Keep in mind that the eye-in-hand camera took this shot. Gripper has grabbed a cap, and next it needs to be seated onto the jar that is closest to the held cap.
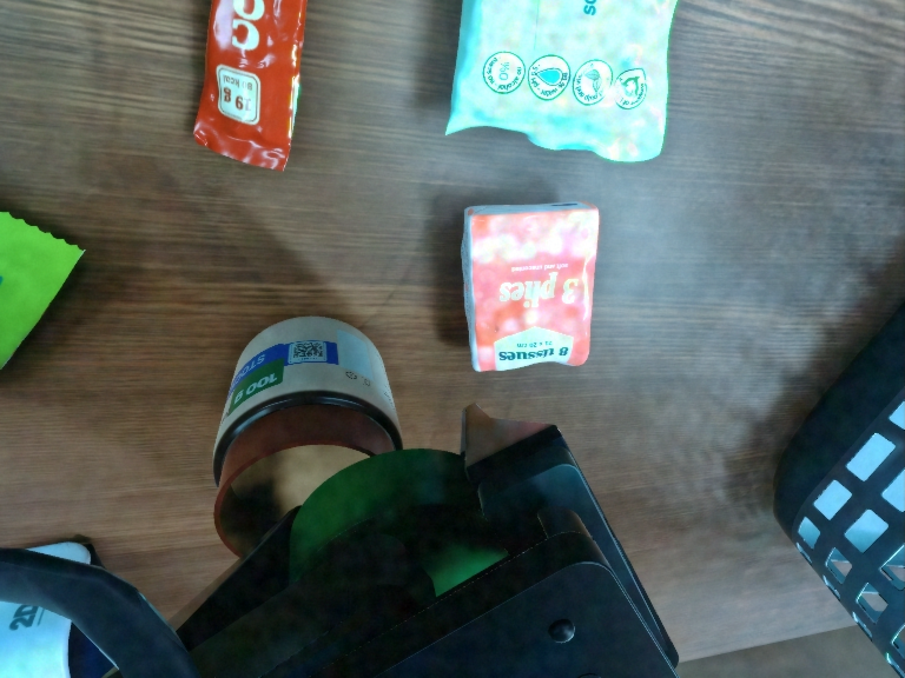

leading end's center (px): [401, 530]
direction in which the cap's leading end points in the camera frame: [-0.24, -0.48, 0.84]
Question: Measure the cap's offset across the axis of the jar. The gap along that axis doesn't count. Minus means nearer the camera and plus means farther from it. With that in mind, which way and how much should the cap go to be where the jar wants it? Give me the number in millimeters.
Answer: -1.0 mm
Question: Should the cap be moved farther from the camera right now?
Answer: No
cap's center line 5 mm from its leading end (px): [404, 543]
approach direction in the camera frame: [-0.24, -0.48, 0.84]
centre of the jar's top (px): [313, 511]
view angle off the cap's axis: 51°
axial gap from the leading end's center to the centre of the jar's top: 12.9 mm
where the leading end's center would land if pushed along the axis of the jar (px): [395, 500]
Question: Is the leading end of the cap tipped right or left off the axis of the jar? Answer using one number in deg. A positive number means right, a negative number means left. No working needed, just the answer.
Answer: 0
